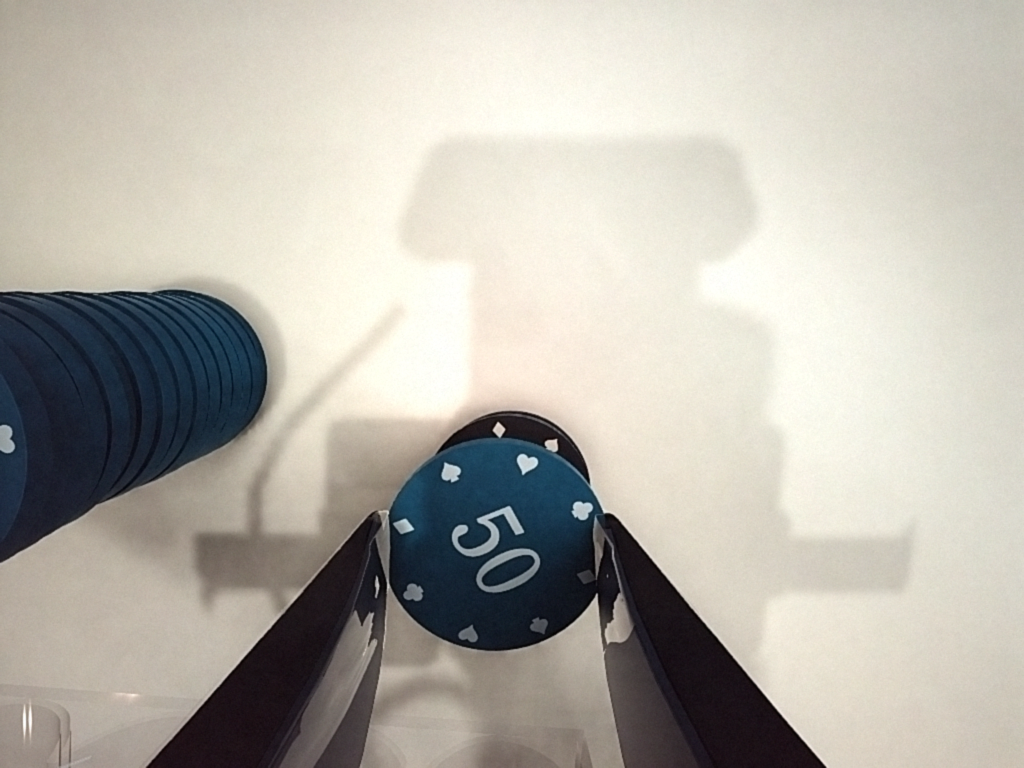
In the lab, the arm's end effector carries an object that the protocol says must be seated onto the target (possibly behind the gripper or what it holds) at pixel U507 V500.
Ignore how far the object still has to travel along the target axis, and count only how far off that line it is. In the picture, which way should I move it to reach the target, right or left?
right

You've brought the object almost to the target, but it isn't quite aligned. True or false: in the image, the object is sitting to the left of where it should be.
True

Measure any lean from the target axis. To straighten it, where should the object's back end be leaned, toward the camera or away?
It should be leaned toward the camera.

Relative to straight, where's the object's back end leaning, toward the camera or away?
It's leaning away from the camera.

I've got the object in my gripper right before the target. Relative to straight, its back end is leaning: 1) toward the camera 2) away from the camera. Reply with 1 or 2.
2
